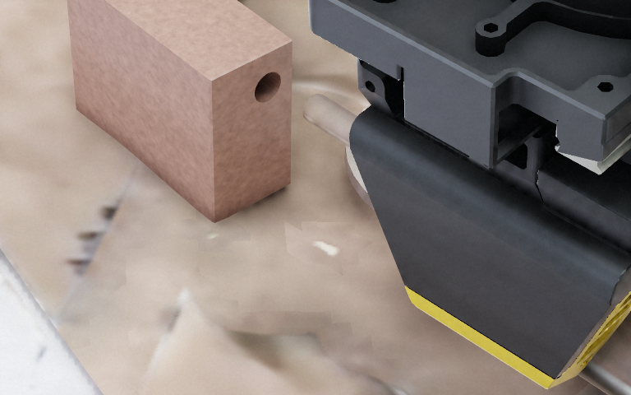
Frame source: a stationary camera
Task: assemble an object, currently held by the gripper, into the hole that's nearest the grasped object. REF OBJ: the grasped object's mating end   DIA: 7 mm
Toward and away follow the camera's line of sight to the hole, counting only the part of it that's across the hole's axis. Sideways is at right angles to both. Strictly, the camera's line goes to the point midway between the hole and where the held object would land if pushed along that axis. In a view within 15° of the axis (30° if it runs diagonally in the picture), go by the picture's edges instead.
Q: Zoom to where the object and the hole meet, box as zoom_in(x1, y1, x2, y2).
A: zoom_in(240, 40, 350, 150)
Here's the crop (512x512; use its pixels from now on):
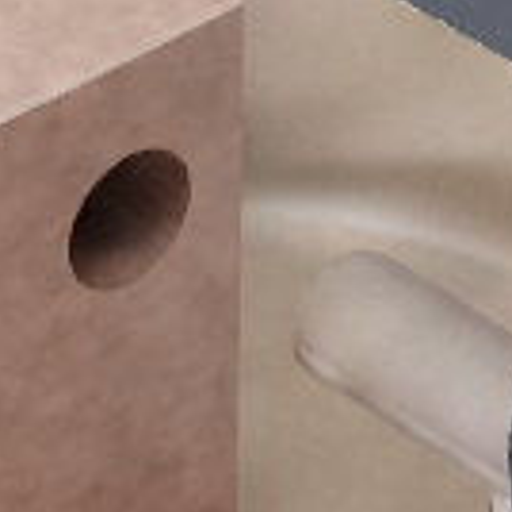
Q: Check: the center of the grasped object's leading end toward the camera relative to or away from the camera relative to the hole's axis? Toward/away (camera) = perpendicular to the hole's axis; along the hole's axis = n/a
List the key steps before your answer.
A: Leading end at [337, 308], hole at [129, 219]
Gap along the axis ≈ 7.1 mm
Pushed straight in, it lands at [243, 238]
Its miss has a component of 102.4 px away from the camera
Scale that way ≈ 12.42 px/mm
Offset = 102.4 / 12.42 = 8.2 mm
So: Away
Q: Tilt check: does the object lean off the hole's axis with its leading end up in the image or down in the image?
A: Down
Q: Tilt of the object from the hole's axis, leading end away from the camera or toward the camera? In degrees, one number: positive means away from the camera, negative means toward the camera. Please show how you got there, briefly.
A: Leading end at [337, 308]
10 mm back along its center line: [490, 404]
If it were straight, that would be at [473, 409]
The difference has a component of 12.7 px away from the camera
At about 11.91 px/mm, that's 12.7 / 11.91 = 1.1 mm
Its tail end leans asin(1.1 / 10) = 6° that way, so its leading end points toward the camera
So: -6
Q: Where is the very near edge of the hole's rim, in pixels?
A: [89, 190]
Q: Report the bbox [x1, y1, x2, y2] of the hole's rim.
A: [68, 148, 190, 290]
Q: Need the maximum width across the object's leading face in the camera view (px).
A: 142 px
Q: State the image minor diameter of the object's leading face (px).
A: 70 px
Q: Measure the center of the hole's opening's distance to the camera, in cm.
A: 41.8 cm
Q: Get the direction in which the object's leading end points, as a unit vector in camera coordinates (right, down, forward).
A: [-0.74, -0.48, 0.47]
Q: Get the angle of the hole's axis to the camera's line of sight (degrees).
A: 53 degrees
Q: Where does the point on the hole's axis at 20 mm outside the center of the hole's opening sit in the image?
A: [400, 423]
